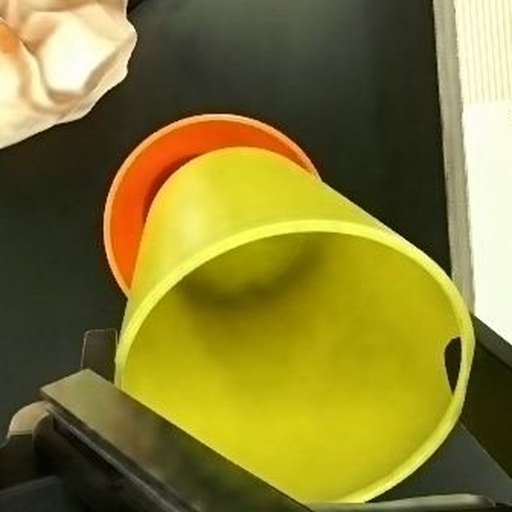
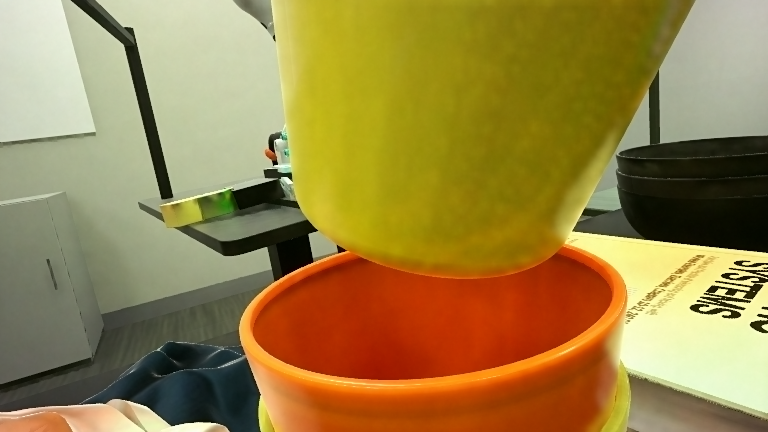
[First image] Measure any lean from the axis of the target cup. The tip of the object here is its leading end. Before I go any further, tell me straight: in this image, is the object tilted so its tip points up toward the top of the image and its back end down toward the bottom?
Yes

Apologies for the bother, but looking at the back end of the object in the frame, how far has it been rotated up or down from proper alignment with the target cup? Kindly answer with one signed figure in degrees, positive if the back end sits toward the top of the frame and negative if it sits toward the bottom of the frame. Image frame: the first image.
-20°

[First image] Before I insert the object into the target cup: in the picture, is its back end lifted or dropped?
Dropped

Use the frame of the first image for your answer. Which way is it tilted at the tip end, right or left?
left

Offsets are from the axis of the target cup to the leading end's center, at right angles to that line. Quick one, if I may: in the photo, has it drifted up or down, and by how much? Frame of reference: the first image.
Up, 1 mm

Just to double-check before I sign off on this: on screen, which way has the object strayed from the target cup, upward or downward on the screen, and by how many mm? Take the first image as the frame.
Upward, 1 mm

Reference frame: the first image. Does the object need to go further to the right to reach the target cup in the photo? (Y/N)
N

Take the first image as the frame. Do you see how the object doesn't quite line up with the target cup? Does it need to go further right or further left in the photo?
It needs to go further left.

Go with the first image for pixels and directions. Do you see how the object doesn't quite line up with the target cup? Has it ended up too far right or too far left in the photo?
It's ended up too far right.
